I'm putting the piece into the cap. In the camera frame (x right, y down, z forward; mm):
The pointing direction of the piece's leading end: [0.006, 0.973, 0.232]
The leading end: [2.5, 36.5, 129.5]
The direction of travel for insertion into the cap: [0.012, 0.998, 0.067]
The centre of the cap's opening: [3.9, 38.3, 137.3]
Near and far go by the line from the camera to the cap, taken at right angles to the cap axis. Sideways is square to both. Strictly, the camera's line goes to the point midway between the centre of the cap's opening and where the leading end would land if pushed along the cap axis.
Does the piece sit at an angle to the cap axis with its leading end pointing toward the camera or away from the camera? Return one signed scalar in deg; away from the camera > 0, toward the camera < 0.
9.6
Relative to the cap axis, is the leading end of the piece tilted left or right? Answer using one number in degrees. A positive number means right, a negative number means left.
-0.5
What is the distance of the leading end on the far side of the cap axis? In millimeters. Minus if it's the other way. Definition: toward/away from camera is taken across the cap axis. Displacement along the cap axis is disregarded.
-7.7
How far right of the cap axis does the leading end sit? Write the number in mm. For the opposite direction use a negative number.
-1.3
